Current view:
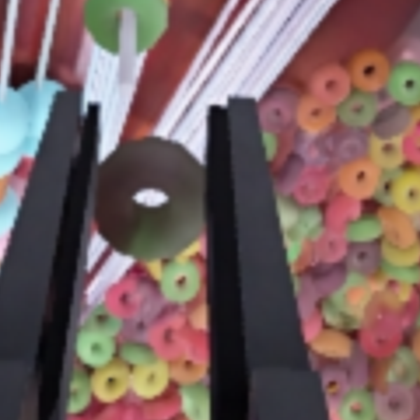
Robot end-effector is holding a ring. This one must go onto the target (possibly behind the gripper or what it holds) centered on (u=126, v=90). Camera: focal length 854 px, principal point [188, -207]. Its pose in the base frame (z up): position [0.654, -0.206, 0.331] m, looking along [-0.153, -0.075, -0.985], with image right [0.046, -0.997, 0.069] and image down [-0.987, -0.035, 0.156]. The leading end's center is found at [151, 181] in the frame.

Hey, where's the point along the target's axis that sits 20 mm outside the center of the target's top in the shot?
[126, 155]
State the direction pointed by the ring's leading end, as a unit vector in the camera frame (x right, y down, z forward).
[-0.01, -0.18, 0.98]
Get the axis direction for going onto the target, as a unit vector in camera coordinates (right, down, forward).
[-0.07, -0.16, 0.99]
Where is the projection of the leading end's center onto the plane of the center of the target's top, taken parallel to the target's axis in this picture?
[148, 105]
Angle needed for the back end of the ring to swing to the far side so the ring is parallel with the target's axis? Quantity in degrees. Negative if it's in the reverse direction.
-1
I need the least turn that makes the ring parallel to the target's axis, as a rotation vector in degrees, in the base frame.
[3, 1, 0]
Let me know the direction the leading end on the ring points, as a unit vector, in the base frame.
[0.02, -0.05, -1.00]
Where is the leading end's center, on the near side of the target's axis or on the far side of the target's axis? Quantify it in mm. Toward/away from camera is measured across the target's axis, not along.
3.0 mm to the far side
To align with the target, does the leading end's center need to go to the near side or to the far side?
Near side
